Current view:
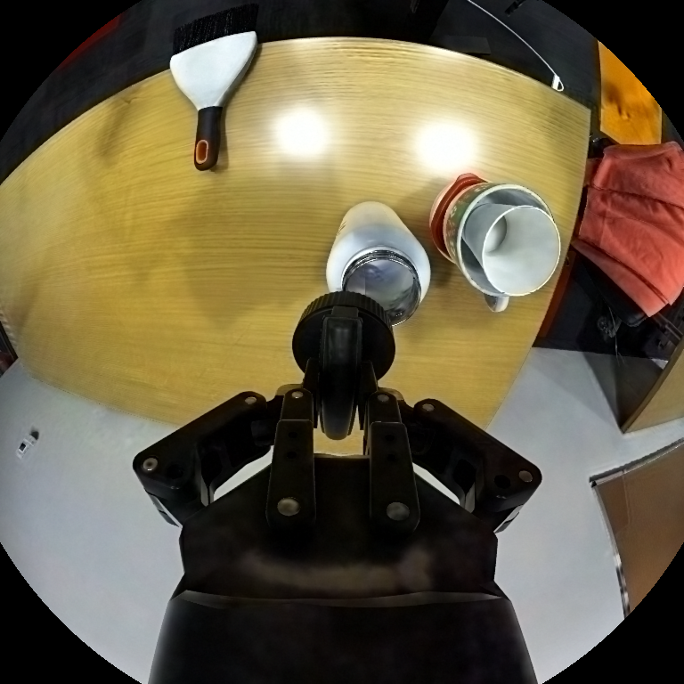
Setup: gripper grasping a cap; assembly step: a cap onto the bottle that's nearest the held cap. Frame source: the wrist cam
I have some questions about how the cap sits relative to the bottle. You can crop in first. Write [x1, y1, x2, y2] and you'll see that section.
[240, 170, 480, 410]
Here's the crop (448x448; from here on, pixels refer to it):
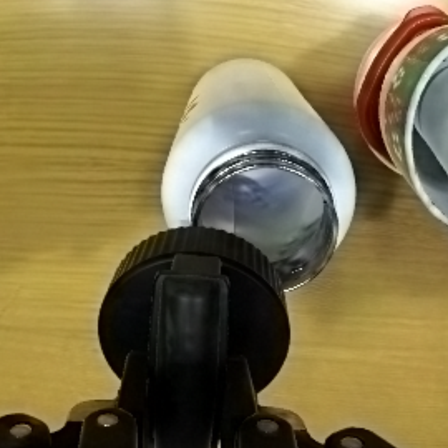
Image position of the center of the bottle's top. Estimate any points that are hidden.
(266, 234)
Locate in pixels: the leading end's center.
(196, 306)
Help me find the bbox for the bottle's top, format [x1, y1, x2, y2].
[192, 163, 337, 296]
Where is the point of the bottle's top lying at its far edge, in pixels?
(263, 297)
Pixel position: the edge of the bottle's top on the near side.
(267, 162)
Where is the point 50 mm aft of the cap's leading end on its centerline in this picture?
(186, 394)
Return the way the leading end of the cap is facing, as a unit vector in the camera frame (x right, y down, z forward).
[0.07, -0.56, 0.83]
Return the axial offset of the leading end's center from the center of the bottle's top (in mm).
20.1 mm
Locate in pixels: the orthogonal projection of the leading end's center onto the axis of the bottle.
(269, 258)
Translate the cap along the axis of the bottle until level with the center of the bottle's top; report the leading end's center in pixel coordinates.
(199, 280)
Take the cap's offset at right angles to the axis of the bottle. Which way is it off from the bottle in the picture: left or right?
Left
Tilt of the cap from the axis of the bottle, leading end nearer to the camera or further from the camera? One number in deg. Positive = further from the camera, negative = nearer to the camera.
1
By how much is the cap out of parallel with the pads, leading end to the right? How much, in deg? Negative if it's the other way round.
4
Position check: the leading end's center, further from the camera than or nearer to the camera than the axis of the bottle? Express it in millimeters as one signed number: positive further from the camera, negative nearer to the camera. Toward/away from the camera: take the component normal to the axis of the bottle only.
20.9
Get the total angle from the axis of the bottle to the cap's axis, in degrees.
1 degree
